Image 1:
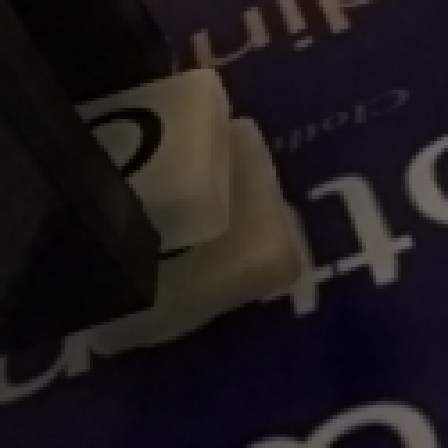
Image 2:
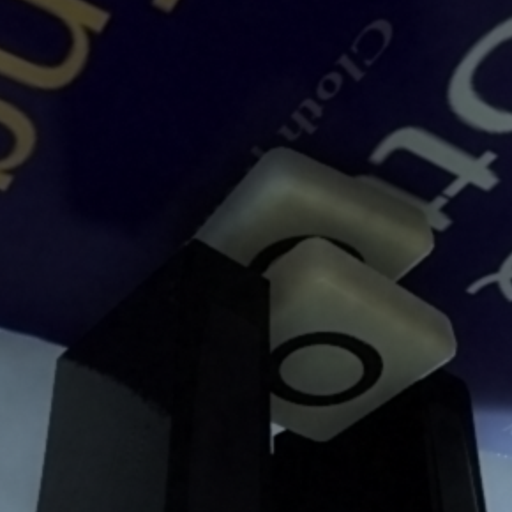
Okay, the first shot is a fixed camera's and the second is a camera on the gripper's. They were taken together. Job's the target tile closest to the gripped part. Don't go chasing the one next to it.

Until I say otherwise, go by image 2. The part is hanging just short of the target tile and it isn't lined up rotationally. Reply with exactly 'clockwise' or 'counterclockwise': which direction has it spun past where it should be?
clockwise
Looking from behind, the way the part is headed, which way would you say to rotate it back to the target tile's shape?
Counterclockwise.
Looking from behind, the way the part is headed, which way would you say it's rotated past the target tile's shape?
Clockwise.
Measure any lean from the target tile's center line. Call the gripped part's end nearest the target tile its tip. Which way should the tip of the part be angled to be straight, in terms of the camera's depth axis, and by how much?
Toward the camera, 6°
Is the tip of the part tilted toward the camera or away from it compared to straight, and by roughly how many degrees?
Away from the camera, 6°
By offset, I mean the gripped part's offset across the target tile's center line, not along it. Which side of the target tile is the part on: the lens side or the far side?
the far side
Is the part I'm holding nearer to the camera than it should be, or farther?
It's farther than it should be.
